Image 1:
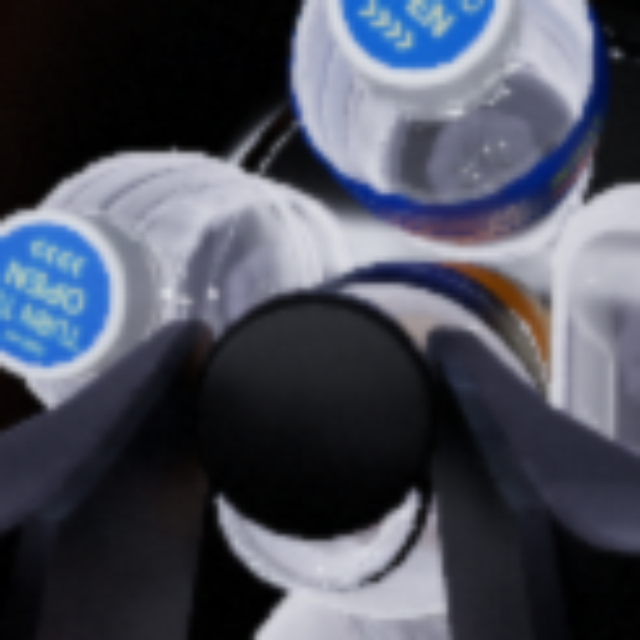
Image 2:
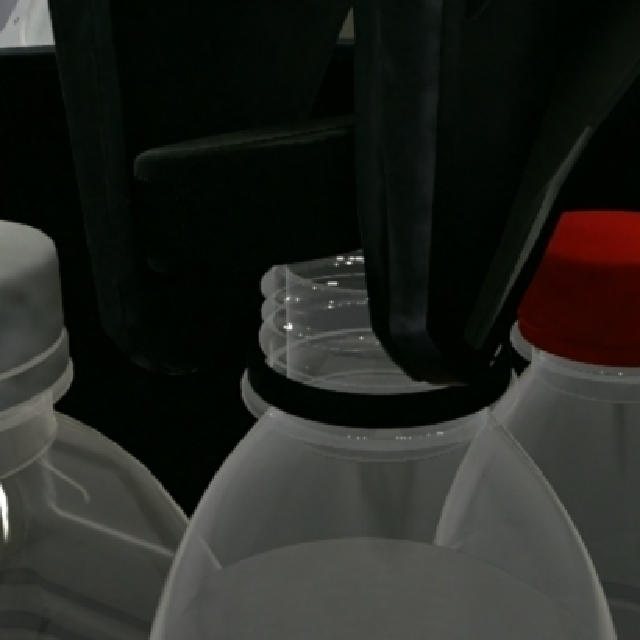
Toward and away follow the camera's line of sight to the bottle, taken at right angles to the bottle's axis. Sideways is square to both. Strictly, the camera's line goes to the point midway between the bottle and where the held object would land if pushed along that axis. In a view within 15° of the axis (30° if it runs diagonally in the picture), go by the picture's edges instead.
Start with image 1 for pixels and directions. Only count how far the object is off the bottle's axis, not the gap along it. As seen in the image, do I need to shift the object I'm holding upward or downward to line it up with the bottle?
downward
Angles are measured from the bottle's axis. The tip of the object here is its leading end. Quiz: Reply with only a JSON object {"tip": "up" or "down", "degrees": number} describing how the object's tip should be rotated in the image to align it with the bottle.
{"tip": "down", "degrees": 7.9}
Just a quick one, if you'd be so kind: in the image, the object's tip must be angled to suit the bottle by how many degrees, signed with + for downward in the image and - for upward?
+7.9°
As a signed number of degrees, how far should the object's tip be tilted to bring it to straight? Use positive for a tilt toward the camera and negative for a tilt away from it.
+8.9°
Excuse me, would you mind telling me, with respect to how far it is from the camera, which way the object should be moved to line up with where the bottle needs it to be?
Farther from the camera
